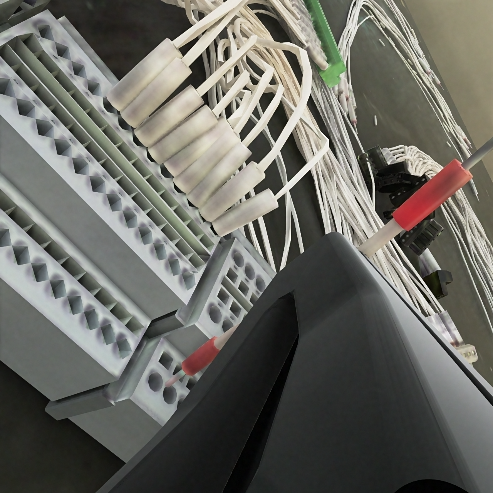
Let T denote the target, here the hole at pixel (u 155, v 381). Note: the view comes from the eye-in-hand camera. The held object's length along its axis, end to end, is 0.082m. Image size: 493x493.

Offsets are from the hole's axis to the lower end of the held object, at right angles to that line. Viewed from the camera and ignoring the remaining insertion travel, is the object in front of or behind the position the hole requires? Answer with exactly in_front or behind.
in_front

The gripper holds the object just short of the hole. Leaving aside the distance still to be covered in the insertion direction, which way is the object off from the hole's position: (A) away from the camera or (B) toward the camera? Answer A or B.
B

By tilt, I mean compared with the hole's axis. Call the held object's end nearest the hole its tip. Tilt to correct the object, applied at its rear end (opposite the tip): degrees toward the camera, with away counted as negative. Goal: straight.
-3°

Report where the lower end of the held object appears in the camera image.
(166, 384)

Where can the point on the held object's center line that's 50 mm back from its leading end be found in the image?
(337, 254)

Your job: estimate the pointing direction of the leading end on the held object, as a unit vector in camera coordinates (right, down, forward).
[-0.64, 0.56, 0.53]

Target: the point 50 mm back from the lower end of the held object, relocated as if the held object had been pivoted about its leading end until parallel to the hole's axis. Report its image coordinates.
(377, 323)

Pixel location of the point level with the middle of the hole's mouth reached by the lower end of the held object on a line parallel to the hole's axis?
(137, 393)
